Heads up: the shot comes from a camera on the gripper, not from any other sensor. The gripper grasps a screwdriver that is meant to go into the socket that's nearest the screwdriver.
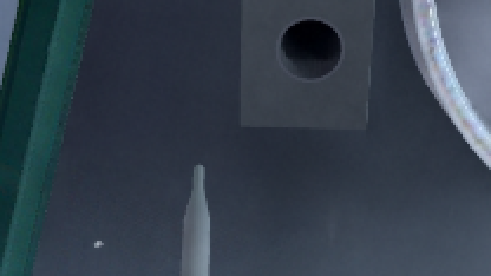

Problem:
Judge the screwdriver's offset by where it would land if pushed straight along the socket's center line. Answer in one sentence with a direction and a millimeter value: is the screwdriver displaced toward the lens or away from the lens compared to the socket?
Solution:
It is displaced 14.2 mm away from the lens.
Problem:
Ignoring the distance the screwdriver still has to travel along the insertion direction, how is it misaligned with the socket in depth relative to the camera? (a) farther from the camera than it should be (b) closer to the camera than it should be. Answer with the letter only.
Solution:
a
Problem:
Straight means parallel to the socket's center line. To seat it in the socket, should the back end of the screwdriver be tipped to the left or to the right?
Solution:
left
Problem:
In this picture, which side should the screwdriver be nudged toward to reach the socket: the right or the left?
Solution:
It should be nudged toward the right.
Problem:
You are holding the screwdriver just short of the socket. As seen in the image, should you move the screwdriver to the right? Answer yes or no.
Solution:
Yes
